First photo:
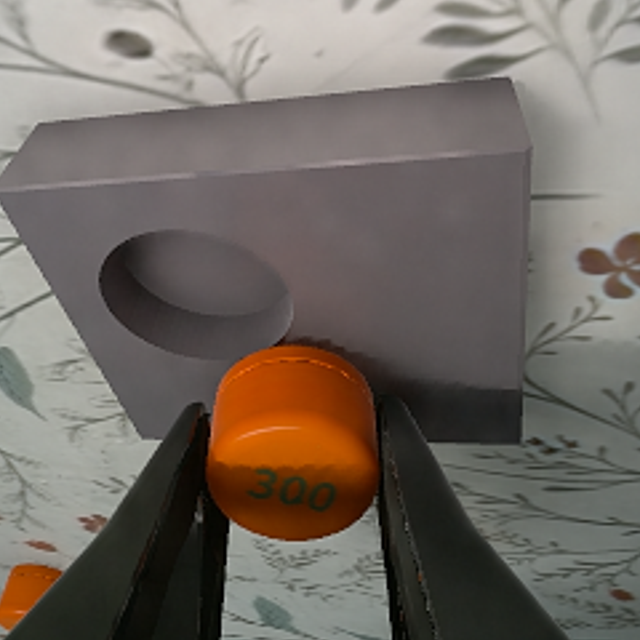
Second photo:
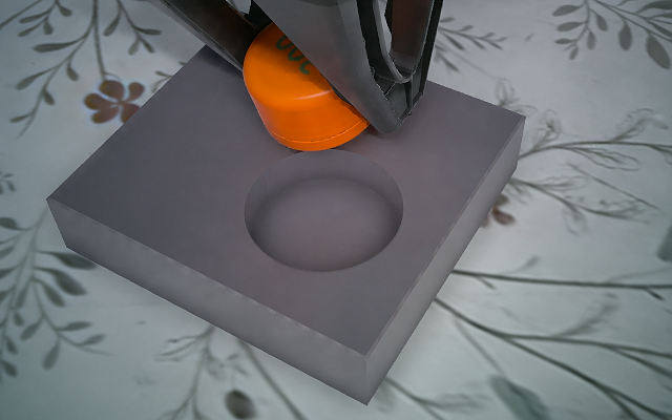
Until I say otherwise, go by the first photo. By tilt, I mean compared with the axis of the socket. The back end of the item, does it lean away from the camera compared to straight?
No
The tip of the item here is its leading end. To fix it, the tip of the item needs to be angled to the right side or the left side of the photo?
It needs to be angled to the right side.
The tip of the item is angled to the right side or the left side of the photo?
It is angled to the left side.
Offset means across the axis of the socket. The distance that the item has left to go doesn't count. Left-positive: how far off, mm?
-22.0 mm
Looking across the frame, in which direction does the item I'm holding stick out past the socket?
To the right.
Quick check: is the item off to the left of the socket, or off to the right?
It's off to the right.
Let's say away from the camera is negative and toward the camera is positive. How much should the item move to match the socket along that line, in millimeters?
+17.7 mm
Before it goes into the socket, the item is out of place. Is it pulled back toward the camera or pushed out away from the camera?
Pushed out
